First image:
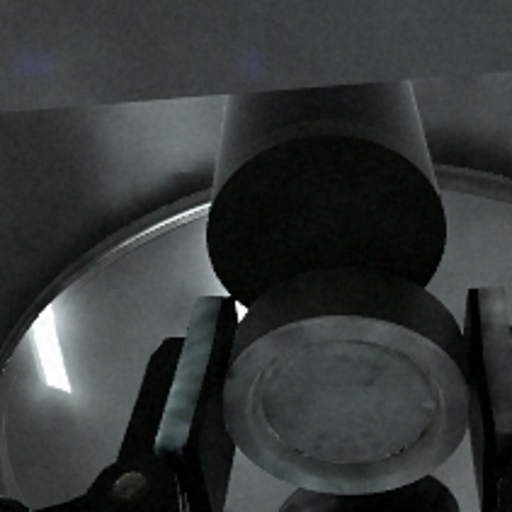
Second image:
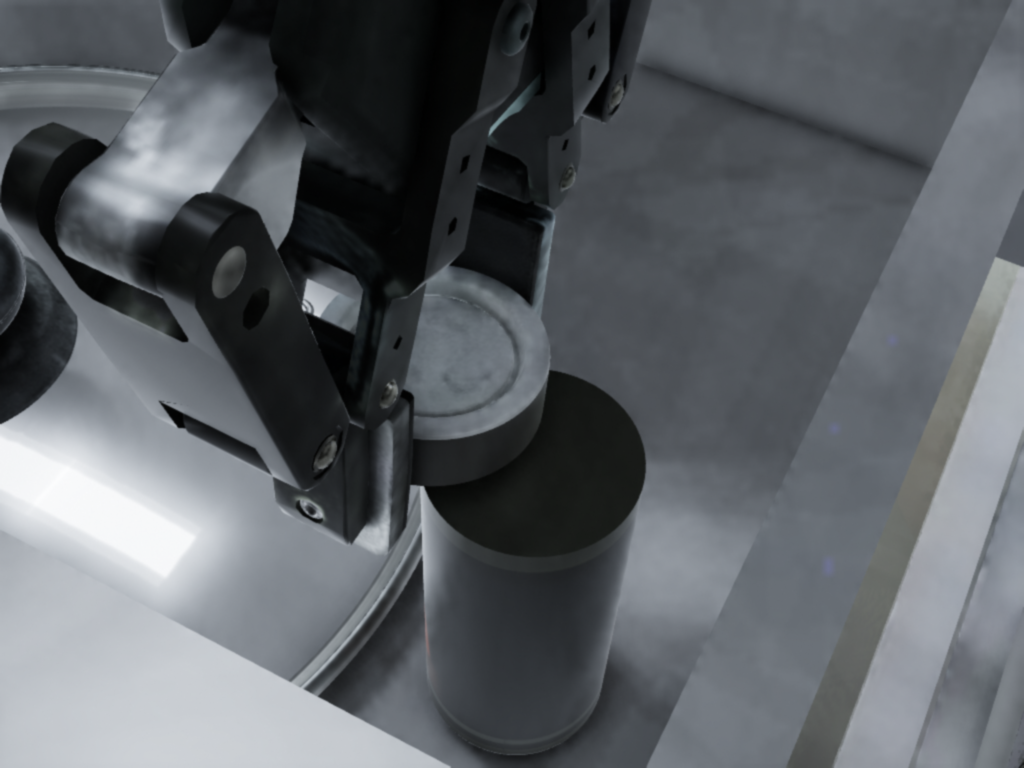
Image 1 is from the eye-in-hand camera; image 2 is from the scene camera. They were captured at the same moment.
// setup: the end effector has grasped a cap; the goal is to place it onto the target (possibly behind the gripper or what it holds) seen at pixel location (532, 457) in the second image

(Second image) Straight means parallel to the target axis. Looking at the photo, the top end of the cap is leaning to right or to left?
right
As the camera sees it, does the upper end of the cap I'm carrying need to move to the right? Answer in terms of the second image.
No
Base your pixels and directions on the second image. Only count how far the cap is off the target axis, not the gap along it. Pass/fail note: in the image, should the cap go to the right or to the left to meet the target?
To the right
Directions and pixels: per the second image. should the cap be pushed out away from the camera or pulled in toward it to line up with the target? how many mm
pulled in toward the camera, 7.5 mm
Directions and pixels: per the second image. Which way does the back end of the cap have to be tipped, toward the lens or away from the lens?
Toward the lens
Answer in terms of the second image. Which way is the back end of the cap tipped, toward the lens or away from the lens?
Away from the lens
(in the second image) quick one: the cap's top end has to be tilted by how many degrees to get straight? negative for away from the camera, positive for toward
+5.2°
